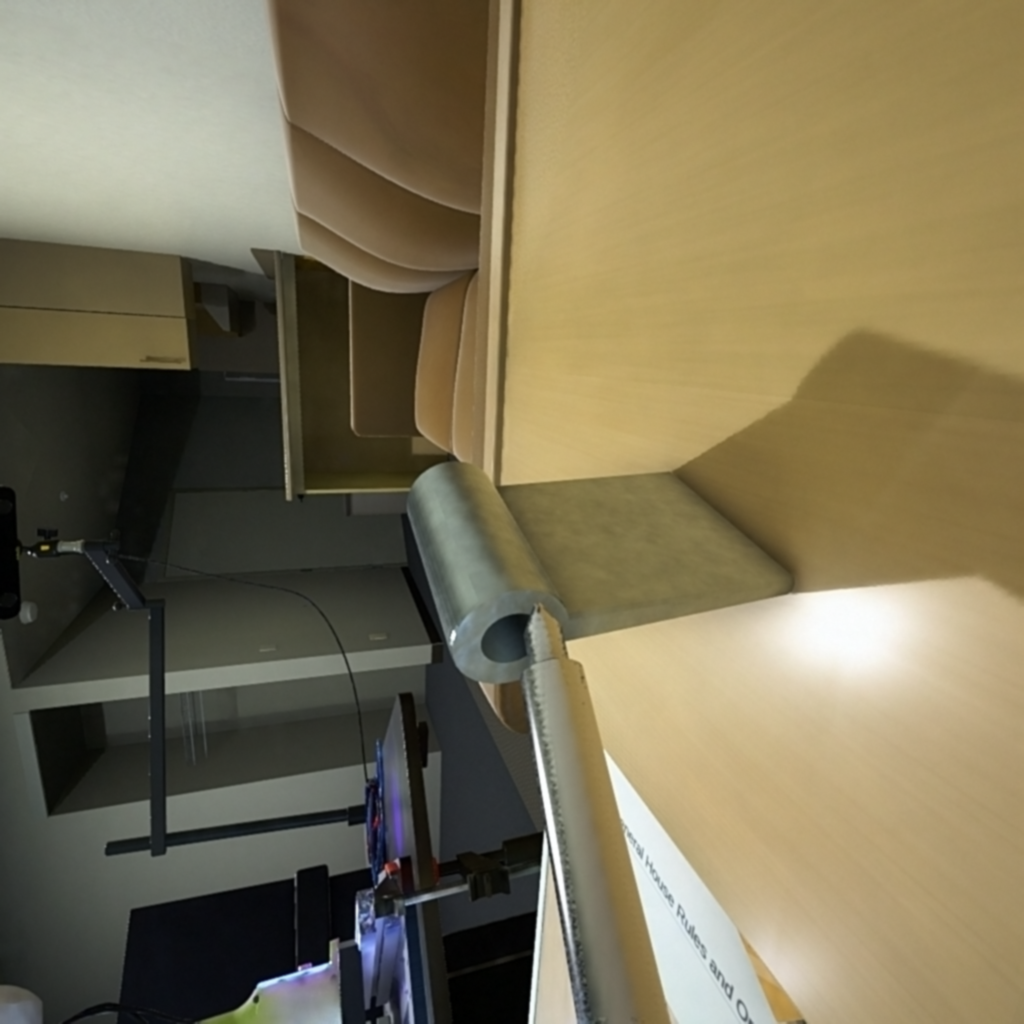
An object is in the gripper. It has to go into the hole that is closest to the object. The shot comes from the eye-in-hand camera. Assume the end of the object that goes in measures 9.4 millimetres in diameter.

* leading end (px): [537, 604]
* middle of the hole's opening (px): [512, 638]
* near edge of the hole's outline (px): [501, 617]
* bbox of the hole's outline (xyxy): [480, 613, 542, 662]
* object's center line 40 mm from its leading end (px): [597, 901]
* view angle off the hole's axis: 46°
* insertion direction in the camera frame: [-0.30, -0.50, 0.81]
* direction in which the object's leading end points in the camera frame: [-0.14, -0.74, 0.66]
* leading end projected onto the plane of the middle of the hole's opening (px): [531, 593]
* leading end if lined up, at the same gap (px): [517, 650]
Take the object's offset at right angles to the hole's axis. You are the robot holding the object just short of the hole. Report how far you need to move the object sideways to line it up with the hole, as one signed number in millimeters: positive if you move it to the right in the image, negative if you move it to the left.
-6.1 mm
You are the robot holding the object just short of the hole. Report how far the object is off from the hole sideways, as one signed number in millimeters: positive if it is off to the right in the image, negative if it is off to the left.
+6.1 mm
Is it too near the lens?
Yes
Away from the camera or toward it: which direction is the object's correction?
Away from the camera.
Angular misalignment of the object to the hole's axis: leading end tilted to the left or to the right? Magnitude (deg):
right, 13°
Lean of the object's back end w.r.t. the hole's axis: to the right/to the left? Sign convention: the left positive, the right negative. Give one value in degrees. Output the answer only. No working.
+13
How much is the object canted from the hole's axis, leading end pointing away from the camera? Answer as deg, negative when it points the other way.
-13
